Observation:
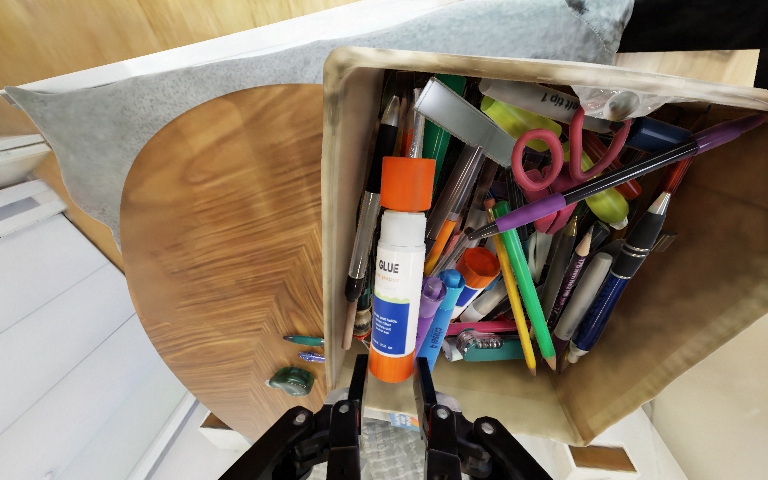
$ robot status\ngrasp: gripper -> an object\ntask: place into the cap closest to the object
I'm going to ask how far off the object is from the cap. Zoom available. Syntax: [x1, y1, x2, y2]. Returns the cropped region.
[290, 170, 510, 390]
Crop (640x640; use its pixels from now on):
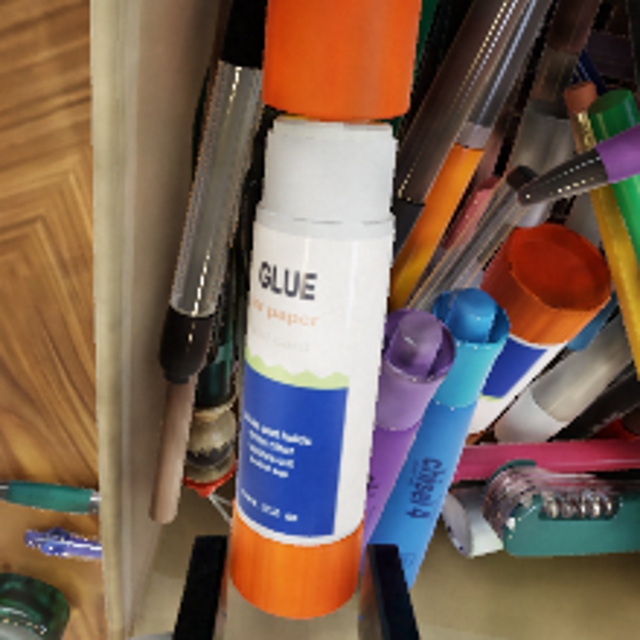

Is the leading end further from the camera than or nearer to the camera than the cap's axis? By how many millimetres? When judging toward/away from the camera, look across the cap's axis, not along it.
Hard to tell from this view: probably between 5.0 mm nearer and 9.0 mm further. I'd look again from closer, or from another side.

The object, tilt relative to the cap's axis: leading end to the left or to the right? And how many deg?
0 degrees

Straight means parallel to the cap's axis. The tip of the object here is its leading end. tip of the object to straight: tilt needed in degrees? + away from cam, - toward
-8°

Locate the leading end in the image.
(333, 118)

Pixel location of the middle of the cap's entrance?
(334, 104)

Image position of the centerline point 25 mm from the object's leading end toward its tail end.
(323, 249)

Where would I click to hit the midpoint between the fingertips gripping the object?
(293, 577)

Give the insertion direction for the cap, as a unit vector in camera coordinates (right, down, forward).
[0.06, -0.95, -0.30]

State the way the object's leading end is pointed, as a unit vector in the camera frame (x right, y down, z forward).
[0.06, -0.98, -0.17]

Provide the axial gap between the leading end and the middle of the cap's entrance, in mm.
2.4

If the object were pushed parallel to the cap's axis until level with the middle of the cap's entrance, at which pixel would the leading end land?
(334, 106)
